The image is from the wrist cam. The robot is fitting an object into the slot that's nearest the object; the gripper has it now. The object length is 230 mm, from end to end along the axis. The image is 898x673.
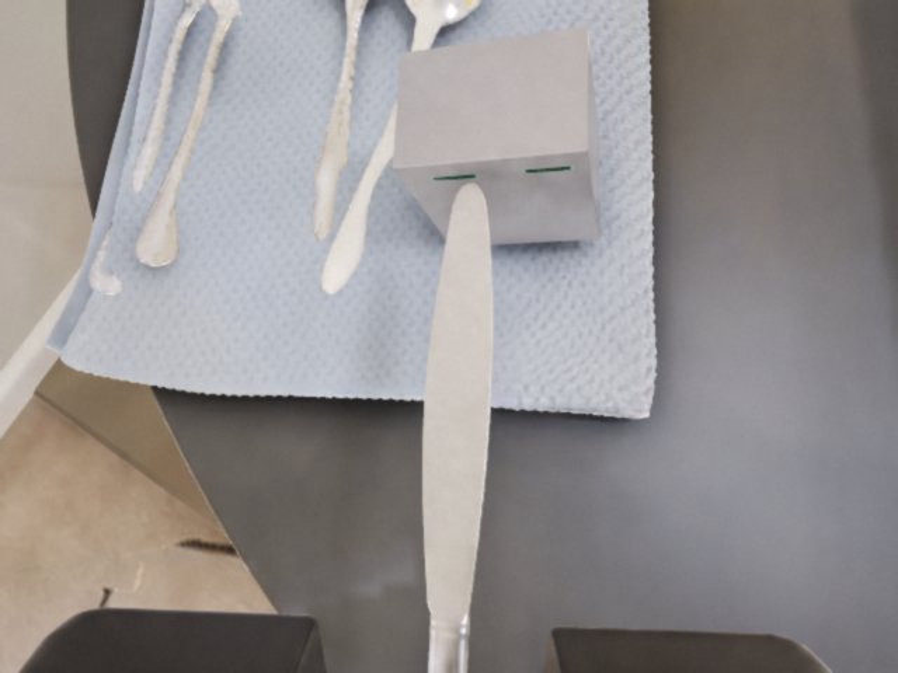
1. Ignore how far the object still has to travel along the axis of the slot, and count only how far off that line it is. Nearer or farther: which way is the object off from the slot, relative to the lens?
Nearer
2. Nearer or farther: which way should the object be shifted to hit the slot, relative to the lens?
Farther
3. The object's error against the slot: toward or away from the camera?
Toward
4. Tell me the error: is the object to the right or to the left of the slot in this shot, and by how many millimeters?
To the right, 4.6 millimeters
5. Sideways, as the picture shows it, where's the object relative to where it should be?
Too far right
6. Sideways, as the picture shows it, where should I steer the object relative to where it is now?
Further left
